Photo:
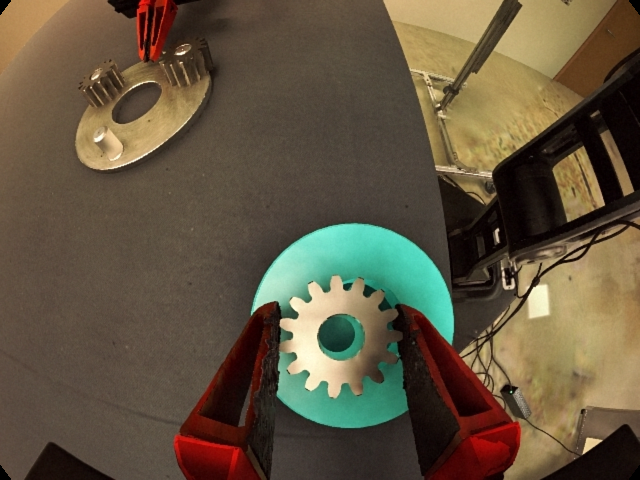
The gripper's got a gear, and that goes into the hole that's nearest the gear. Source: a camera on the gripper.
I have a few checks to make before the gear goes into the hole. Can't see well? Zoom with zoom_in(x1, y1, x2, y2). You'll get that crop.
zoom_in(230, 240, 470, 480)
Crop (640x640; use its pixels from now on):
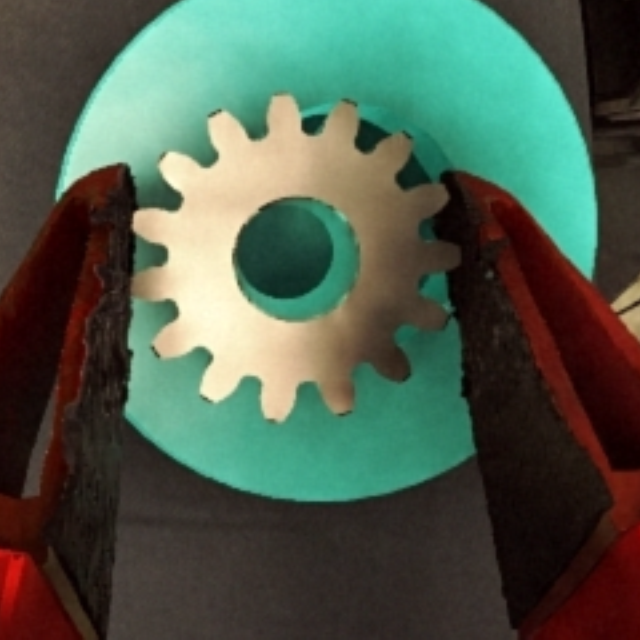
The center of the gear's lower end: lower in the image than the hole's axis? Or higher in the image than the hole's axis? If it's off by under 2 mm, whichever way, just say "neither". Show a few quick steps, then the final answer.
Leading end at (285, 251), hole at (347, 231)
Gap along the axis ≈ 5.6 mm
Pushed straight in, it lands at (280, 249)
Its miss has a component of 16.6 px toward the bottom of the picture
Scale that way ≈ 5.92 px/mm
Offset = 16.6 / 5.92 = 2.8 mm
Final answer: lower
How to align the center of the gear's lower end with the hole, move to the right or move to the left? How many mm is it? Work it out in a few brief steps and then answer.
Leading end at (285, 251), hole at (347, 231)
Gap along the axis ≈ 5.6 mm
Pushed straight in, it lands at (280, 249)
Its miss has a component of 67.6 px to the left
Scale that way ≈ 5.93 px/mm
Offset = 67.6 / 5.93 = 11.4 mm
Final answer: right, 11.4 mm
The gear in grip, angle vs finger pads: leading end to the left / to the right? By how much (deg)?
0°
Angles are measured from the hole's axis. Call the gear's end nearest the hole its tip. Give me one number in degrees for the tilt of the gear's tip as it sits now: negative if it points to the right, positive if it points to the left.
-5°
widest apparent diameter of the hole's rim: 258 px
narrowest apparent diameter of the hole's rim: 250 px
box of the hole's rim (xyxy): [216, 102, 470, 358]
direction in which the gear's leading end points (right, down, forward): [0.00, 0.31, 0.95]
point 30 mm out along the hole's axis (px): (399, 237)
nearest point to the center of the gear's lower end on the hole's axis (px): (355, 232)
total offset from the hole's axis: 11.7 mm
